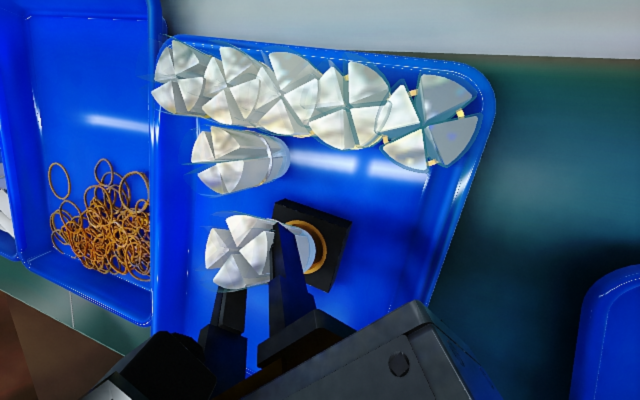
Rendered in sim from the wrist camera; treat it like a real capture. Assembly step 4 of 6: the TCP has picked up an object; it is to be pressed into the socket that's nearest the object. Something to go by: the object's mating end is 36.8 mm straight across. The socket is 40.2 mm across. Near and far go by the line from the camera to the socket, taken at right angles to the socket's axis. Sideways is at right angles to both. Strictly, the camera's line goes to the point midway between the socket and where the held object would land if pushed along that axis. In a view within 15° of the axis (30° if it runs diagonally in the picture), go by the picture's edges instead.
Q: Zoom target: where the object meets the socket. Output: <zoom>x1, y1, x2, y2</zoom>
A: <zoom>200, 170, 390, 360</zoom>
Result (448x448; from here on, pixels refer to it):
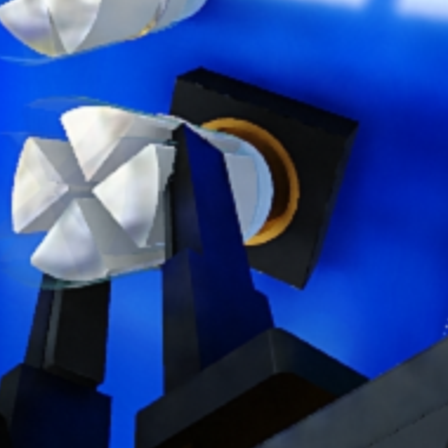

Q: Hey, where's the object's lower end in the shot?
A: x=224, y=191

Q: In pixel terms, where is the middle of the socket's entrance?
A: x=235, y=183

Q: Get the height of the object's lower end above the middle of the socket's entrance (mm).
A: 7.7

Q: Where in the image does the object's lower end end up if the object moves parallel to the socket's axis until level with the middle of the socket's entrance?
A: x=234, y=182

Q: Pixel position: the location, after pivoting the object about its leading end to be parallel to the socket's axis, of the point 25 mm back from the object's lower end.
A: x=189, y=223

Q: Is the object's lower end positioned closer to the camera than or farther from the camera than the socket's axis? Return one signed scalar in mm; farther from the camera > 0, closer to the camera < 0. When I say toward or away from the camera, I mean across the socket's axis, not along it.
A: 0.3

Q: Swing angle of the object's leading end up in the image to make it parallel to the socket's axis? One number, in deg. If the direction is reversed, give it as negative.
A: 20

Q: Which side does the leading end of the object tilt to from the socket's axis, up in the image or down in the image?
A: Down

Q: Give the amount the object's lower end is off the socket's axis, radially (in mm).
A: 0.4
